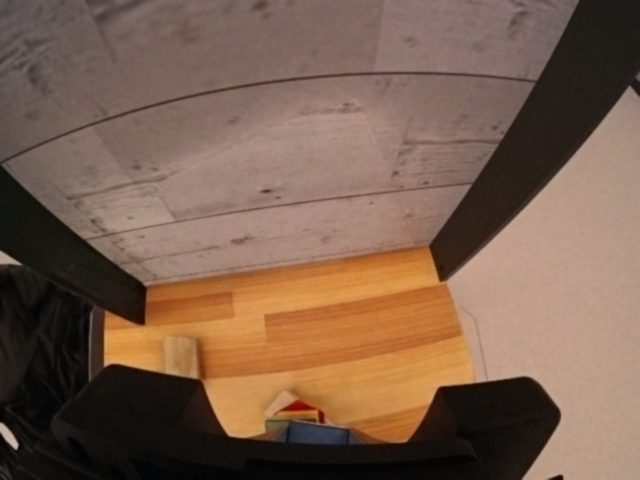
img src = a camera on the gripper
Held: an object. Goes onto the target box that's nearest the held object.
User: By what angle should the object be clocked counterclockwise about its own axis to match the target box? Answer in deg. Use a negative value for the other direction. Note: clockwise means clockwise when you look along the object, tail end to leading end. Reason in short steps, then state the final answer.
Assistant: Across its leading end, its midline runs from (288, 445) to (341, 453)
Matched to the target box, that would run from (288, 450) to (342, 447)
So it's rolled about 12° clockwise
=> +12
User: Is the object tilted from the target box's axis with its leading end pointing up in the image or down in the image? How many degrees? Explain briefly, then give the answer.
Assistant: Leading end at (315, 449)
10 mm back along its center line: (315, 451)
If it were straight, that would be at (315, 453)
The difference has a component of 1.9 px up in the image
At about 1.8 px/mm, that's 1.9 / 1.8 = 1.1 mm
Its tail end leans asin(1.1 / 10) = 6° that way, so its leading end points down in the image
=> 6° down
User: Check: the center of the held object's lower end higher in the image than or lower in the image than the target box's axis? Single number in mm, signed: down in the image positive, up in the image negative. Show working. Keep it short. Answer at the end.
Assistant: Leading end at (315, 449), target box at (291, 443)
Gap along the axis ≈ 7.1 mm
Pushed straight on, it lands at (315, 447)
Its miss has a component of 3.3 px down in the image
Scale that way ≈ 1.65 px/mm
Offset = 3.3 / 1.65 = 2.0 mm
=> +2.0
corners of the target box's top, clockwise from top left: (264, 420), (316, 418), (319, 465), (267, 466)
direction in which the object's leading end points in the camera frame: [-0.01, 0.52, 0.86]
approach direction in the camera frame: [-0.01, 0.42, 0.91]
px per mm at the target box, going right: 1.8
